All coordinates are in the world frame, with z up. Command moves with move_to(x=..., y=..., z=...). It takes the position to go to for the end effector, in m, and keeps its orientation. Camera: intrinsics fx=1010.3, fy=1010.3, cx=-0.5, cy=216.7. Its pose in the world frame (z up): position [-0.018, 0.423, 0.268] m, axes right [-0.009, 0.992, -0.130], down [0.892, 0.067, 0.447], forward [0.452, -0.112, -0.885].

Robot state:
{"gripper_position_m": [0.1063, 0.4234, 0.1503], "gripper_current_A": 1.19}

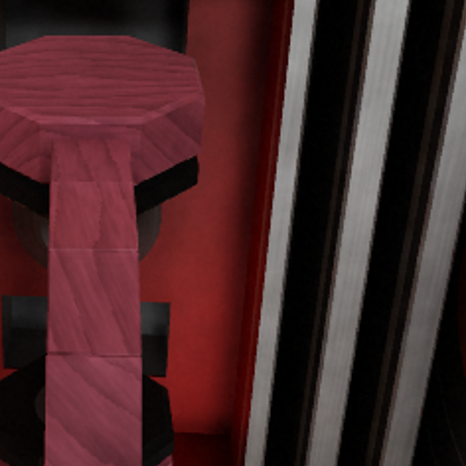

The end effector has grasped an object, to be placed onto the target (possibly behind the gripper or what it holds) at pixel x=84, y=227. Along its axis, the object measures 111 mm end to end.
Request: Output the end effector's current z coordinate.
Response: 0.1503 m
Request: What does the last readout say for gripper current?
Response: 1.19 A
